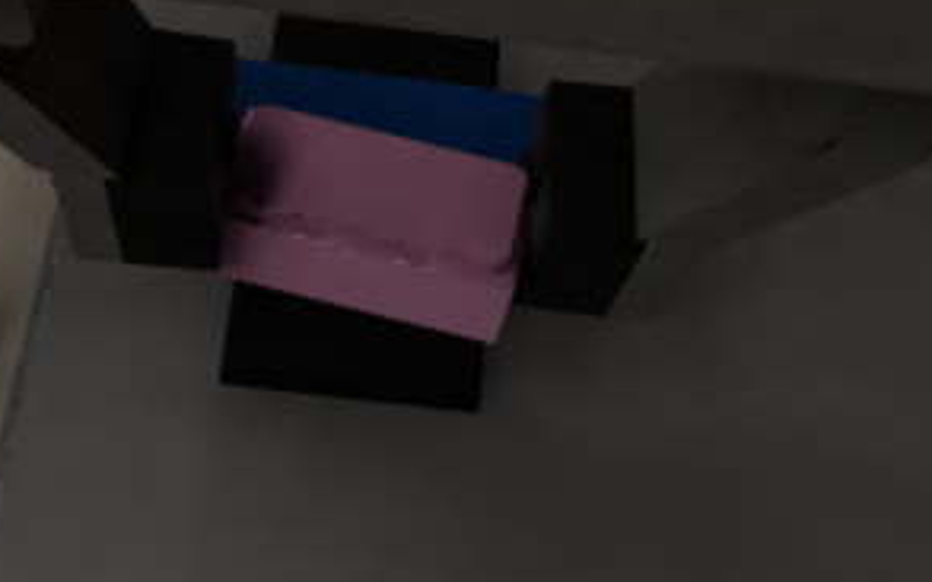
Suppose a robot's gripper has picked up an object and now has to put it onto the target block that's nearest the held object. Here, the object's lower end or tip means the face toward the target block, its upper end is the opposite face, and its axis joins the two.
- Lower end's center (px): [367, 252]
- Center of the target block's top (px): [381, 119]
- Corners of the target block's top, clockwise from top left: [203, 50], [568, 96], [565, 189], [185, 143]
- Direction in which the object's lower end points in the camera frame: [-0.09, 0.49, 0.87]
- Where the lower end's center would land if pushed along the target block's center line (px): [365, 270]
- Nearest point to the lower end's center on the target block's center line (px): [384, 97]

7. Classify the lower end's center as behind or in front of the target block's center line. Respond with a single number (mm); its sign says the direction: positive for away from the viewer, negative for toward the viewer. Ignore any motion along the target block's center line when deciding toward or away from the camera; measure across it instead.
-21.4

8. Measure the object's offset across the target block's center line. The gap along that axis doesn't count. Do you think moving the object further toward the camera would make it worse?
Yes

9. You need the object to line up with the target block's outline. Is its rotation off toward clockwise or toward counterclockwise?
It's off toward clockwise.

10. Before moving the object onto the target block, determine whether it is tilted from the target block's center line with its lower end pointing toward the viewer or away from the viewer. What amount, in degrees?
7.5° toward

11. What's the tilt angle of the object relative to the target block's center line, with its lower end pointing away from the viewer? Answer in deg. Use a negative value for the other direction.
-7.5

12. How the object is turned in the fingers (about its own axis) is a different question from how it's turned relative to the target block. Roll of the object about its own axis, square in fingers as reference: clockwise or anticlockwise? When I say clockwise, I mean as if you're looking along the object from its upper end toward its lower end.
Clockwise

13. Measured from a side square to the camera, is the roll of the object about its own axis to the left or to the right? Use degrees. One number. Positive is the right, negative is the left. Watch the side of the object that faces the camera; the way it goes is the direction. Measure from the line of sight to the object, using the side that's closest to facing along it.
-6.5

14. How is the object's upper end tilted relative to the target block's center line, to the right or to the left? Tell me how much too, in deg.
0.4° right
